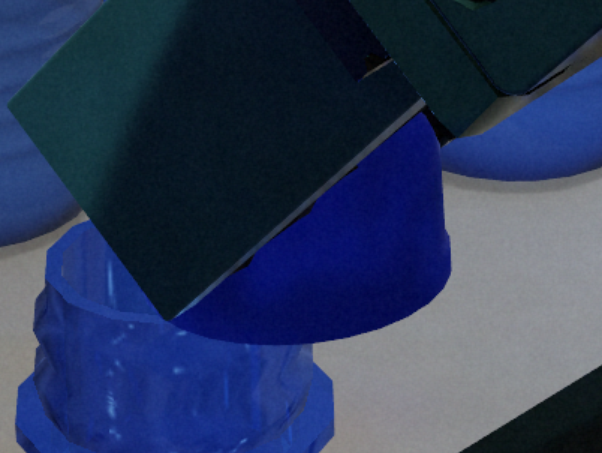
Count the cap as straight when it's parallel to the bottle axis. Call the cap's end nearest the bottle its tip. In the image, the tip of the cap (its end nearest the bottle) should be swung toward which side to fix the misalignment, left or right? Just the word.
left
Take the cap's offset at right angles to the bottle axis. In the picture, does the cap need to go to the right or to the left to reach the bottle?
It needs to go to the left.
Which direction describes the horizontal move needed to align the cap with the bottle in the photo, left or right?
Left
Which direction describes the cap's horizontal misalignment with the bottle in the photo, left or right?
Right
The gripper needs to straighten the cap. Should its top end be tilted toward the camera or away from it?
toward
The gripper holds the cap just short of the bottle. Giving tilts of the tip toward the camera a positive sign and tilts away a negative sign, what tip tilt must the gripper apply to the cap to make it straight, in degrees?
-2°
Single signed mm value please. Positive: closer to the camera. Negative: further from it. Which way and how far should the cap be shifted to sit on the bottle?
-8
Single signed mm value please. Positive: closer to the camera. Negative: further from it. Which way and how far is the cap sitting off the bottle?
8
